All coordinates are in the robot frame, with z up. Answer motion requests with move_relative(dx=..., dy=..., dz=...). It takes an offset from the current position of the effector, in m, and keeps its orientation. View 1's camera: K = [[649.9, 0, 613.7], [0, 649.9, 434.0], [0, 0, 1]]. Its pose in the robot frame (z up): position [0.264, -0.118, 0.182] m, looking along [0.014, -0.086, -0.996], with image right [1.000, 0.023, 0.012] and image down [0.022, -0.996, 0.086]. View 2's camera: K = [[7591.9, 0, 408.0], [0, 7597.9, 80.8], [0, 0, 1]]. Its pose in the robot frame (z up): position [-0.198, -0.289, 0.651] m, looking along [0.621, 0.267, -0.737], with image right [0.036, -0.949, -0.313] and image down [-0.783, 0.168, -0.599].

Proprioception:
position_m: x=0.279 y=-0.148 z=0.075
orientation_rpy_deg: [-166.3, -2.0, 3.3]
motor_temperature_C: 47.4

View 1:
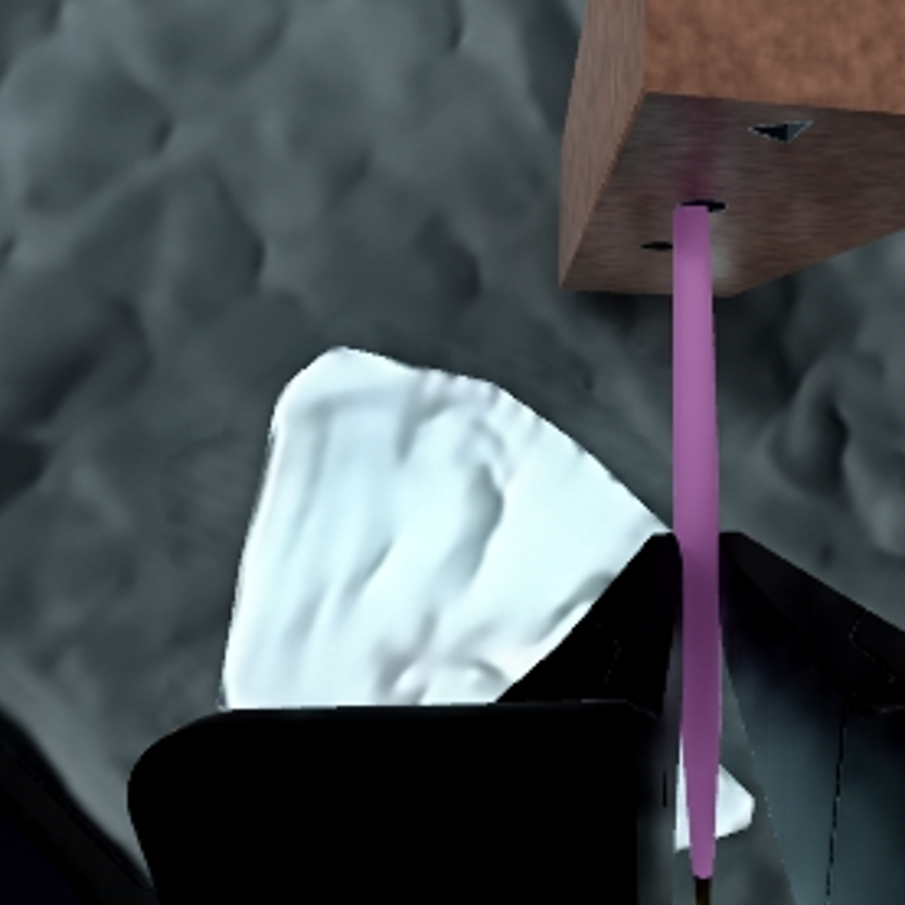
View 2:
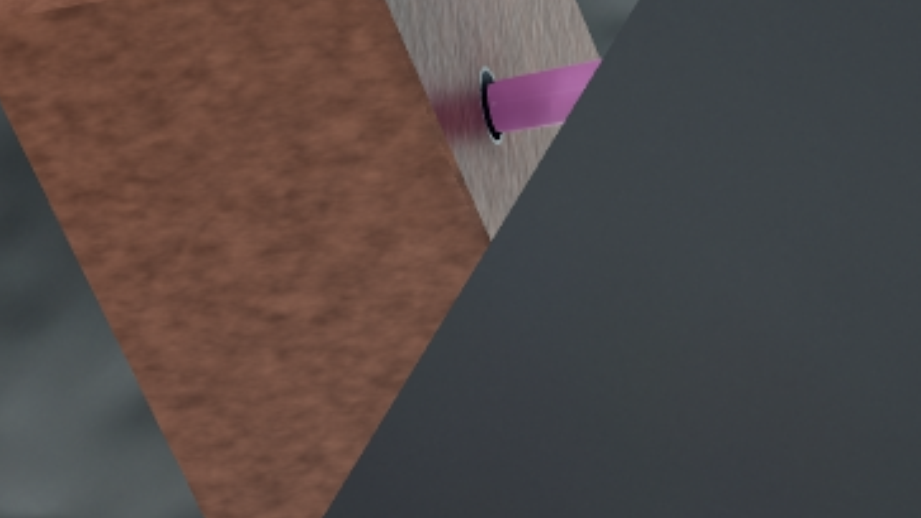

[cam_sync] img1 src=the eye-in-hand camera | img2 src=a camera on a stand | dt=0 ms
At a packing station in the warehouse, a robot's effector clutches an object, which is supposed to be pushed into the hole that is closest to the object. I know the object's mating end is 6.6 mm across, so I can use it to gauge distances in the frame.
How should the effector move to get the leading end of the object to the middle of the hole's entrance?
move_relative(dx=0.002, dy=0.001, dz=-0.002)
